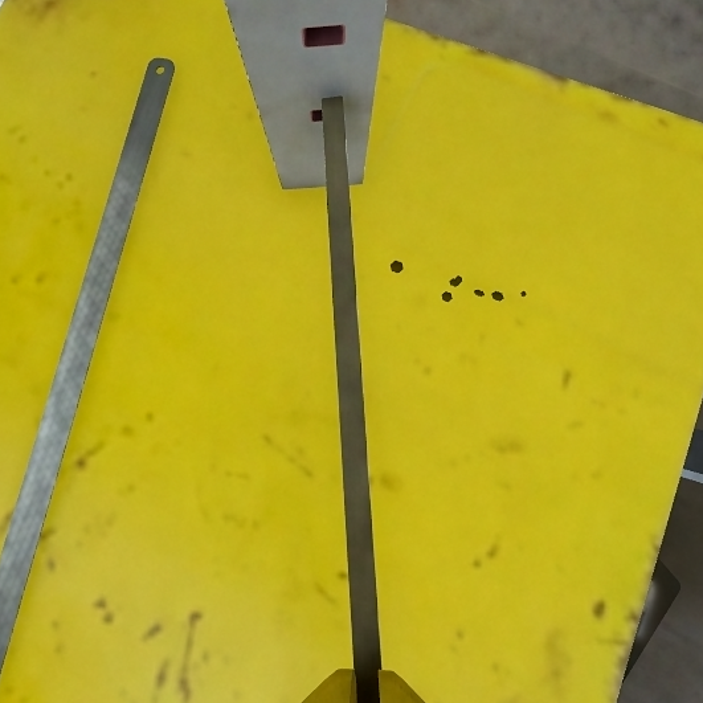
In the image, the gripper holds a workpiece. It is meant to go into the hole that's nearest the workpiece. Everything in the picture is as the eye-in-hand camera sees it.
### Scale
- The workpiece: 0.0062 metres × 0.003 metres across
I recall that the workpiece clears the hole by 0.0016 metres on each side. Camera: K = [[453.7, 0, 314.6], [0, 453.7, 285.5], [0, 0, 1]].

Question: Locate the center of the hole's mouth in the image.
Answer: [327, 115]
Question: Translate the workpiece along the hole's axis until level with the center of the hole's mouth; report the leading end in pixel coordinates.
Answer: [332, 95]
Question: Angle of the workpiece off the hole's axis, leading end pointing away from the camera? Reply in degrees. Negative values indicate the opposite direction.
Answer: 1
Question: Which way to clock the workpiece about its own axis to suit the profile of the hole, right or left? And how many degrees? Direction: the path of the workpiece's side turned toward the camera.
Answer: Can't tell exactly from this view: probably between 3° left and 25° right. I'd look again from closer, or from another side.
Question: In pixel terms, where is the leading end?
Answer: [332, 99]
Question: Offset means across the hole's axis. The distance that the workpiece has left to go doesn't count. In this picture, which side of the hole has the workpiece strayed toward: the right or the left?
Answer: It has strayed toward the right.
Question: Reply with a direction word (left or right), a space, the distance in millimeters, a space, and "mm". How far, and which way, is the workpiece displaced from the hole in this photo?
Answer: right 2 mm
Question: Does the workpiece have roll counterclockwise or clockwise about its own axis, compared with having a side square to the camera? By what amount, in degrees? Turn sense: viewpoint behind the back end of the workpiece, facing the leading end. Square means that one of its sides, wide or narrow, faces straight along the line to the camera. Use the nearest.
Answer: Hard to tell from this view: probably between 2° clockwise and 27° counterclockwise. I'd look again from closer, or from another side.
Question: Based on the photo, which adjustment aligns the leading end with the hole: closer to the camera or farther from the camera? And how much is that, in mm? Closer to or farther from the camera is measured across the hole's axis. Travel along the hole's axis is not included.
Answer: farther, 10 mm
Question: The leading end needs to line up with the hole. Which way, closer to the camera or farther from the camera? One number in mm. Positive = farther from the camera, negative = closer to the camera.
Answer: 10
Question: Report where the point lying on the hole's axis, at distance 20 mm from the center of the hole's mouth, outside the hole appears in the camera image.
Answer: [330, 176]
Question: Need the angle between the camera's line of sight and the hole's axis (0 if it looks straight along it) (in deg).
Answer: 59°
